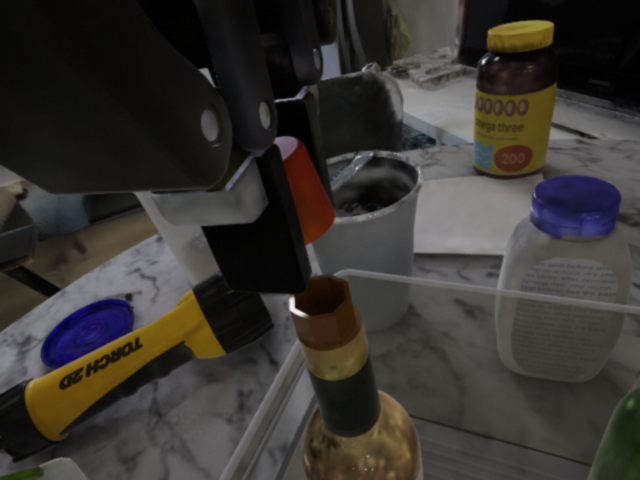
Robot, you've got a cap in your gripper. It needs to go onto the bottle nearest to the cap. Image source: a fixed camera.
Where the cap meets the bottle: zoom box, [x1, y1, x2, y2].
[210, 190, 400, 380]
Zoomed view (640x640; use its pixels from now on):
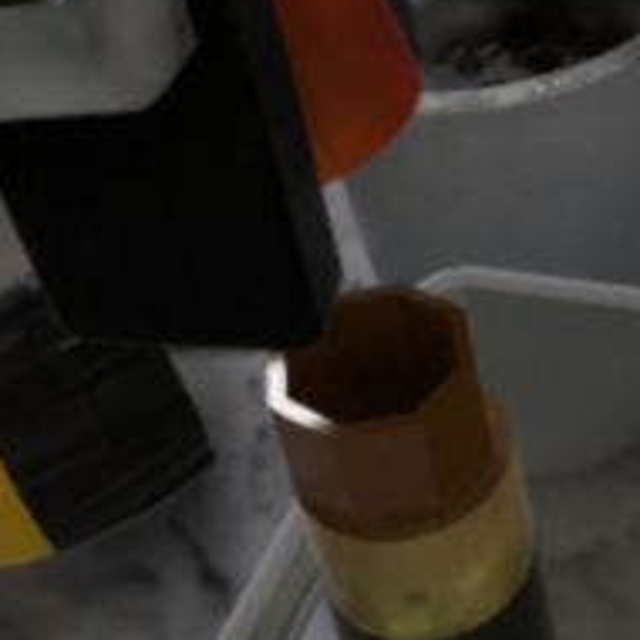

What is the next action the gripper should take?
Tilt the cap's upper end 6° to the right and 4° toward the viewer, pivoting on its lower end. Shift the cap 2 mm to the right and 6 mm toward the viewer. Then push it straight on.

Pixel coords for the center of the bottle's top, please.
(369, 356)

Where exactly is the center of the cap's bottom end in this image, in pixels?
(283, 123)

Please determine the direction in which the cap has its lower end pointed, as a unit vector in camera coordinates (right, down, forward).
[0.30, 0.79, 0.53]

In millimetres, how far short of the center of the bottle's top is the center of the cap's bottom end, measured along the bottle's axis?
21 mm

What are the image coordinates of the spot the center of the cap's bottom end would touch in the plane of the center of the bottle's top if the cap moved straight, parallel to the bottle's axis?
(337, 320)

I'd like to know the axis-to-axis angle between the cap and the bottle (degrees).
7°

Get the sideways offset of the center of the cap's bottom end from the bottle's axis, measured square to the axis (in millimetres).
6 mm
